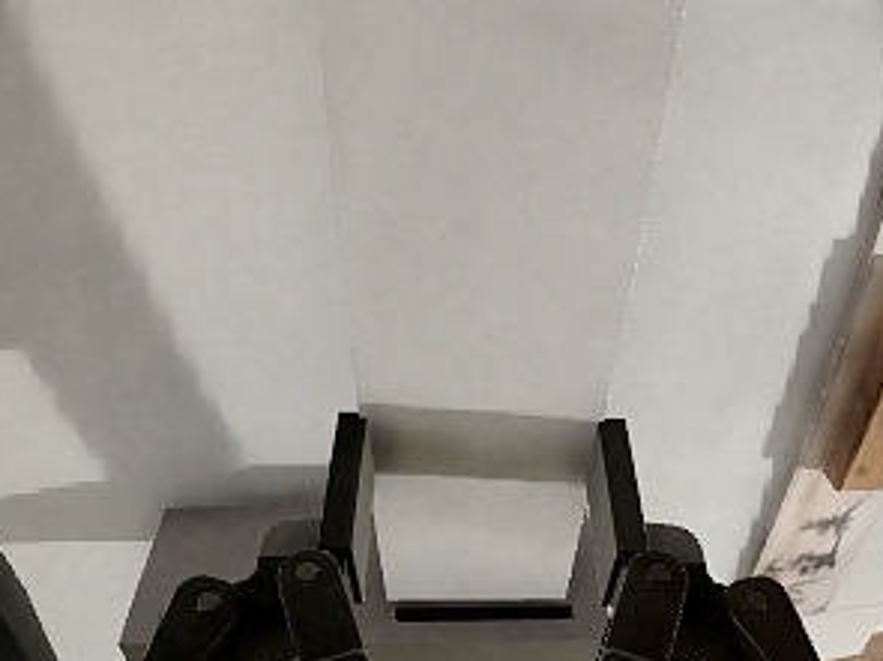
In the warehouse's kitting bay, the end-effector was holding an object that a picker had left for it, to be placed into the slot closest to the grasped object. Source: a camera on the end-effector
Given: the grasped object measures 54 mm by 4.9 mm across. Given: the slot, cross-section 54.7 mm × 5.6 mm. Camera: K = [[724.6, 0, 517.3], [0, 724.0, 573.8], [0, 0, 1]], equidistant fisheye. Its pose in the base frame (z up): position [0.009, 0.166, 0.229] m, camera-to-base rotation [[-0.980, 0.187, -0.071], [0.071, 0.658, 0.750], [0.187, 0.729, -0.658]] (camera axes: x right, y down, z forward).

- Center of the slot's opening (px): (484, 613)
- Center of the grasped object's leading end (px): (476, 592)
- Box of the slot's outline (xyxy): [394, 605, 574, 622]
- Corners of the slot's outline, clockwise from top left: (394, 608), (572, 605), (574, 619), (394, 622)
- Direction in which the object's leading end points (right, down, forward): [-0.06, 0.55, 0.83]
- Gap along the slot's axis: 4.2 mm
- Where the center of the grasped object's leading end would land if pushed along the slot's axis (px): (476, 601)
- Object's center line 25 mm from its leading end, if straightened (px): (477, 533)
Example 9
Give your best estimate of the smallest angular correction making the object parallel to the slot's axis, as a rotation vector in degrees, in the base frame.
[9, -1, -2]
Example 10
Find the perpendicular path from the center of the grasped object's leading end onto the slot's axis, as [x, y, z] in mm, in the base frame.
[-1.8, 0.2, 5.0]
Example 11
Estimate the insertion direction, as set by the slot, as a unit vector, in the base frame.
[0.13, 0.99, 0.00]
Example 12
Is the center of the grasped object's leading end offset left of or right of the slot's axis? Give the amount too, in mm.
2.7 mm left
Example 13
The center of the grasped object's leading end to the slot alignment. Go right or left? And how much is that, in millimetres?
2.7 mm right
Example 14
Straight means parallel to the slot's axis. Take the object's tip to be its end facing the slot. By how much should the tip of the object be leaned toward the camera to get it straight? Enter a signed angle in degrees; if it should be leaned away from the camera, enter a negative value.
9°
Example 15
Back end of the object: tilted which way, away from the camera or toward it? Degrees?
Toward the camera, 9°
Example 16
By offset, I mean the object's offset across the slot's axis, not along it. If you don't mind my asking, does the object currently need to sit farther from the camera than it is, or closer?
closer
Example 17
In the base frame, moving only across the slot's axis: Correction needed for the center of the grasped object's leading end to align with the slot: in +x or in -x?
-x
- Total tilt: 9 degrees
